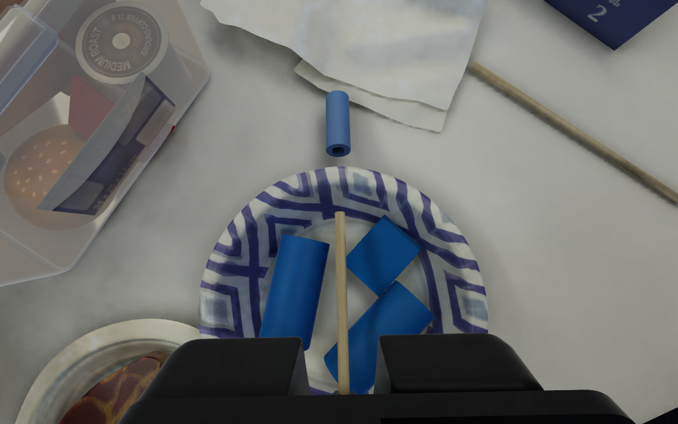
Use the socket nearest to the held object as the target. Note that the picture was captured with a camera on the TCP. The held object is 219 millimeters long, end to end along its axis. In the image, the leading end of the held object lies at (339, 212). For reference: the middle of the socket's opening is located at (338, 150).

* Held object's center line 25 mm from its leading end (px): (340, 258)
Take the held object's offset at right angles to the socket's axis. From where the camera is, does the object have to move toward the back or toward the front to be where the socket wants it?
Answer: back
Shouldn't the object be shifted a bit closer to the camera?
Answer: No
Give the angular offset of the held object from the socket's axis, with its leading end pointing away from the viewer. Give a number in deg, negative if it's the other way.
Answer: -1
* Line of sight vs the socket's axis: 58°
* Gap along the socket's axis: 0.0409 m
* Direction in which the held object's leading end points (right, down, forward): [-0.02, -0.95, 0.32]
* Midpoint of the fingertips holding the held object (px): (343, 399)
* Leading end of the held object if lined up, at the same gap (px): (339, 214)
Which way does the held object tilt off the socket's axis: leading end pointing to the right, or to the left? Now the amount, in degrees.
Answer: 0°
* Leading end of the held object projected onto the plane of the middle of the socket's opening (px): (338, 147)
